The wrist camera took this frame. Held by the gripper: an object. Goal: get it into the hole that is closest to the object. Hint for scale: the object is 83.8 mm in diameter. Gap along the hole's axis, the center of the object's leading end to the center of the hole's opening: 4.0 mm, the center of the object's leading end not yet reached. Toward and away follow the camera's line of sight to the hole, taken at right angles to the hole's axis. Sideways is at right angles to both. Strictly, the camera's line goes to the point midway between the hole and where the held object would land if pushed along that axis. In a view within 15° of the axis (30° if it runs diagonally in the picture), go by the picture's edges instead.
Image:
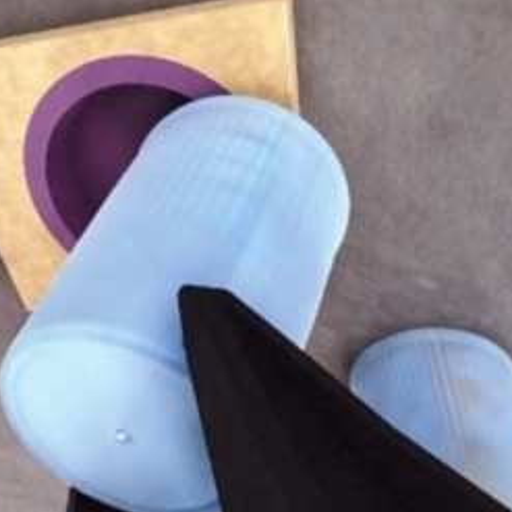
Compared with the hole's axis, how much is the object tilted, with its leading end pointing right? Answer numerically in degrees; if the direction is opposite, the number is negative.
4.8
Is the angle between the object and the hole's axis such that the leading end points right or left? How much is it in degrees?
right, 4.8°
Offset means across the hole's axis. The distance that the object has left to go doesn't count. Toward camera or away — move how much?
14 mm away from the camera.
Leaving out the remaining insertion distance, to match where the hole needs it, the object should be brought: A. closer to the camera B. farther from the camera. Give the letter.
B
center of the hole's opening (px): (147, 193)
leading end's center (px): (235, 205)
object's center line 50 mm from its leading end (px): (199, 278)
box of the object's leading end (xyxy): [133, 94, 349, 294]
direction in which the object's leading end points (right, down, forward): [0.27, -0.51, 0.82]
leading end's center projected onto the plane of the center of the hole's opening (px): (236, 200)
